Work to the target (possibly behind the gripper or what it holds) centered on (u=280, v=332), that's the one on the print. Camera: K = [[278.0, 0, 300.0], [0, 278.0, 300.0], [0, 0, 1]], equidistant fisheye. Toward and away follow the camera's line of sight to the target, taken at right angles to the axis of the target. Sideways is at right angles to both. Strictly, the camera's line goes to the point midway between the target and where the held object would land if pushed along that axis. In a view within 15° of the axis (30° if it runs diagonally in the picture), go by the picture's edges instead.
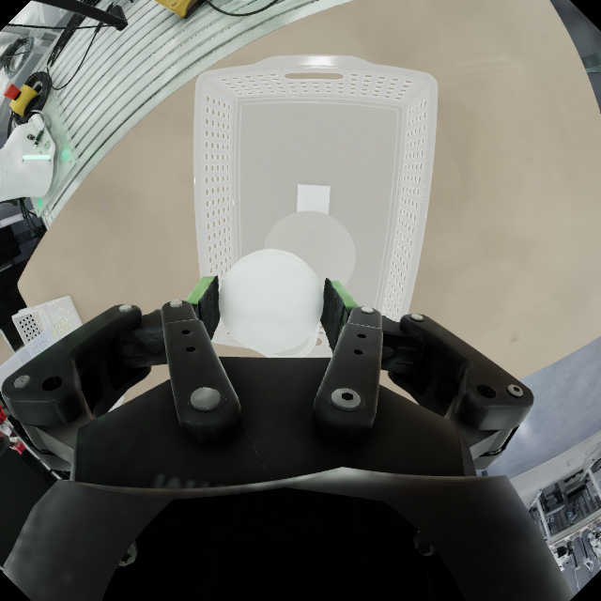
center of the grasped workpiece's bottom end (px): [270, 298]
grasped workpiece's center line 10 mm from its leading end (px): [271, 303]
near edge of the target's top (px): [294, 302]
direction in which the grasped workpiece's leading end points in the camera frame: [-0.11, -0.26, 0.96]
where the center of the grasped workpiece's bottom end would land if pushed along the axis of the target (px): [274, 290]

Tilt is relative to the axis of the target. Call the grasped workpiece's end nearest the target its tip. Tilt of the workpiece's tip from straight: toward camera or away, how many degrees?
Away, 16°

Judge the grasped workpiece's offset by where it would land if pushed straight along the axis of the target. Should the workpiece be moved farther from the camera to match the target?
Yes

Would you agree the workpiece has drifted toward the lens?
Yes

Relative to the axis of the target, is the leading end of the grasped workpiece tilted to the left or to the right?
left

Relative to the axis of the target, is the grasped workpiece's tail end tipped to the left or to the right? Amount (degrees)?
right, 9°

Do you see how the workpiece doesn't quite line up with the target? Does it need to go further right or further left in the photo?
It needs to go further right.

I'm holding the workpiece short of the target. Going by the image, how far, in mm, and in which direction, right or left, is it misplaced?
12.8 mm, left
